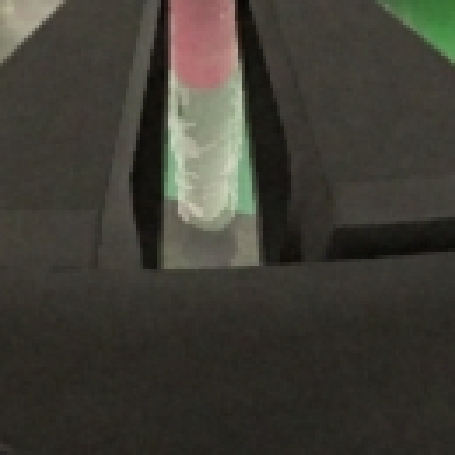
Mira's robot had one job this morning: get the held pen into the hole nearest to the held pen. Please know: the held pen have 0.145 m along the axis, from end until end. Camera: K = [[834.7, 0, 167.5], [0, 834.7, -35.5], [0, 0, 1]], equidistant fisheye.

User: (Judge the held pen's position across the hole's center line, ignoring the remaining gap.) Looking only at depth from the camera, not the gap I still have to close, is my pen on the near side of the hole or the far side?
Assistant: It's on the near side.
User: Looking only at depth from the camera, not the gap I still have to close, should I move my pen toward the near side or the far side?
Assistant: Toward the far side.
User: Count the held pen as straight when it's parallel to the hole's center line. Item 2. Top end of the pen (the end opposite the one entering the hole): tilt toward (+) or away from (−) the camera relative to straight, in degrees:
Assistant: 17°
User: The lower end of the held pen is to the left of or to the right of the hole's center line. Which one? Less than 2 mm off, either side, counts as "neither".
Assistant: neither
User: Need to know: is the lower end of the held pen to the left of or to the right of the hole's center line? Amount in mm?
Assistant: 0.0 mm
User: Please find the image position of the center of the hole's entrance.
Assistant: x=209, y=245
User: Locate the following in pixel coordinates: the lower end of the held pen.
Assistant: x=208, y=205
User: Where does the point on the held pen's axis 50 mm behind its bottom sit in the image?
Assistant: x=205, y=127
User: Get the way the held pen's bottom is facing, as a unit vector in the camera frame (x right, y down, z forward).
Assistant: [0.05, 0.61, 0.79]
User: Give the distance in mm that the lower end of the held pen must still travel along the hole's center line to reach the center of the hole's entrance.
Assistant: 24.2 mm
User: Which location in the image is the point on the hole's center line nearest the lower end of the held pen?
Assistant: x=208, y=196
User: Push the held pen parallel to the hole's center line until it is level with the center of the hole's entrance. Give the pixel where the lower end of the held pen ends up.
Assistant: x=209, y=253
